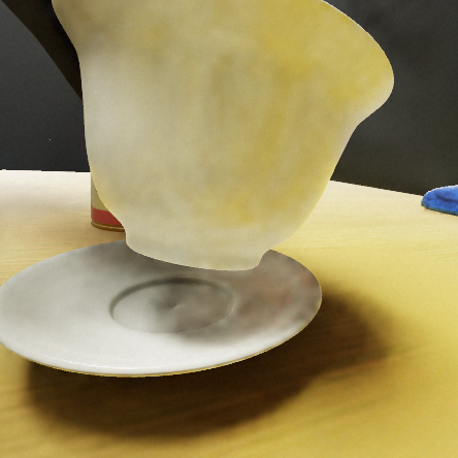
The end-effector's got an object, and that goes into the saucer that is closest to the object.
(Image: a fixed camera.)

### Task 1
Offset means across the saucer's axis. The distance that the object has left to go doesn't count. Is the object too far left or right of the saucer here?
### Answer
right
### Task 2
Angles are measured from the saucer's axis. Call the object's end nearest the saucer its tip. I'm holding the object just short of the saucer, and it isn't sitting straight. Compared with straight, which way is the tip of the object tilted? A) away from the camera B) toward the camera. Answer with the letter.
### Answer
B
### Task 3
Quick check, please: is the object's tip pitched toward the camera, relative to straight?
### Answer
Yes
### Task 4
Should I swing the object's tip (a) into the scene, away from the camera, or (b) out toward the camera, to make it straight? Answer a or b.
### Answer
a
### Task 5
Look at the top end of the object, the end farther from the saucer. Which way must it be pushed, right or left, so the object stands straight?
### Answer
Left
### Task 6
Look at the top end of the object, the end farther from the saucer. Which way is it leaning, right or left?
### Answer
Right
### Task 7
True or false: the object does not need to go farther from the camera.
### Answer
False
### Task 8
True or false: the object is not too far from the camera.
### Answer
True
